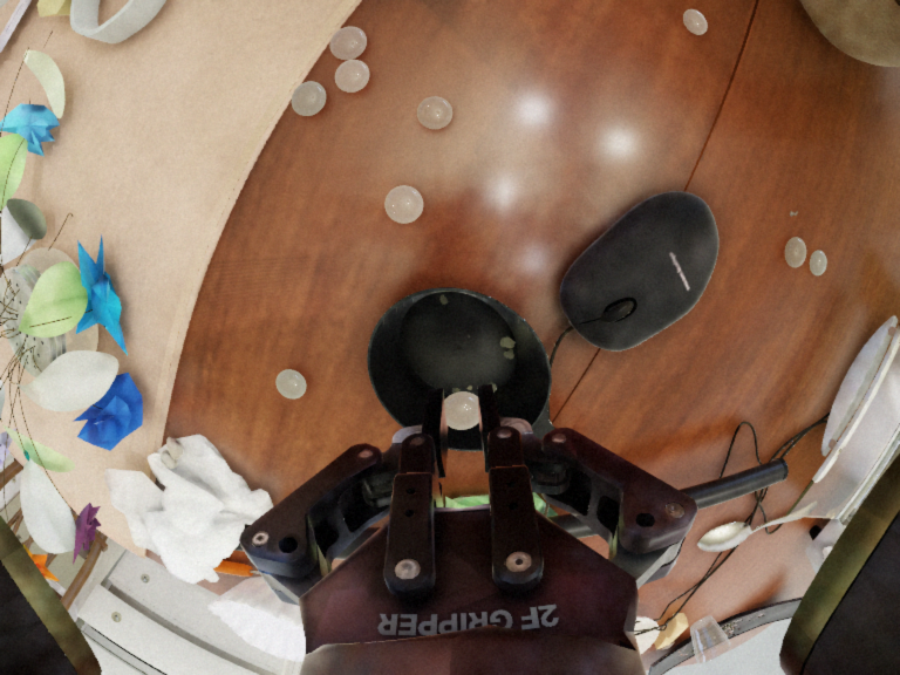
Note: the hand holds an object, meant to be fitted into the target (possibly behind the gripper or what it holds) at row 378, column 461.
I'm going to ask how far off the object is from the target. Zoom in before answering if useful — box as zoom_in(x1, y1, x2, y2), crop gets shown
zoom_in(280, 240, 580, 540)
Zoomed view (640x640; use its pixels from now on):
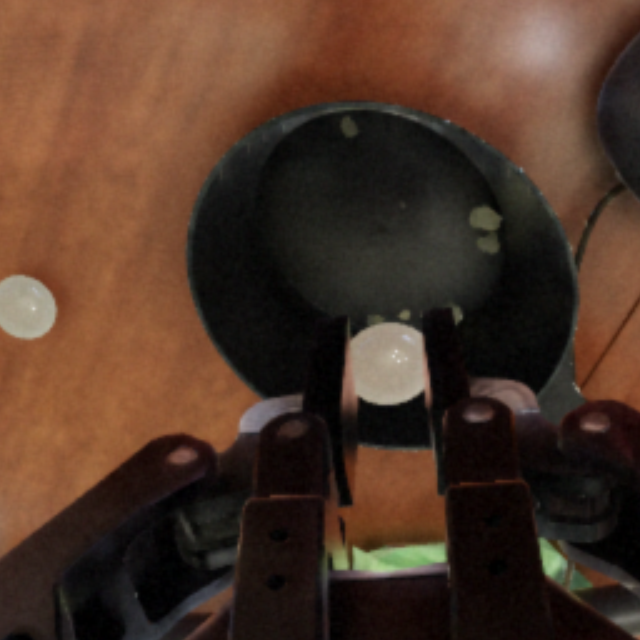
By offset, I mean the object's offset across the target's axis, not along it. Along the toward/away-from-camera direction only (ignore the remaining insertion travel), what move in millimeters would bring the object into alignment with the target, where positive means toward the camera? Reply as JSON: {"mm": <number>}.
{"mm": 10}
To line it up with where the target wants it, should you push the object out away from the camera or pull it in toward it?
Pull in
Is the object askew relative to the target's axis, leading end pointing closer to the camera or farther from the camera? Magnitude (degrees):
Closer, 5.8°
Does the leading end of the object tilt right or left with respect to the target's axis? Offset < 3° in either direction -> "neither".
neither
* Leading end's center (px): [387, 352]
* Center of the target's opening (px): [386, 294]
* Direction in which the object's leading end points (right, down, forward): [-0.01, -0.45, 0.89]
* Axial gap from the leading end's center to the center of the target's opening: 8 mm
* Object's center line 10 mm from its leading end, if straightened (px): [389, 377]
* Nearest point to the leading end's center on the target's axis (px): [387, 312]
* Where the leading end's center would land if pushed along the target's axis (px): [387, 334]
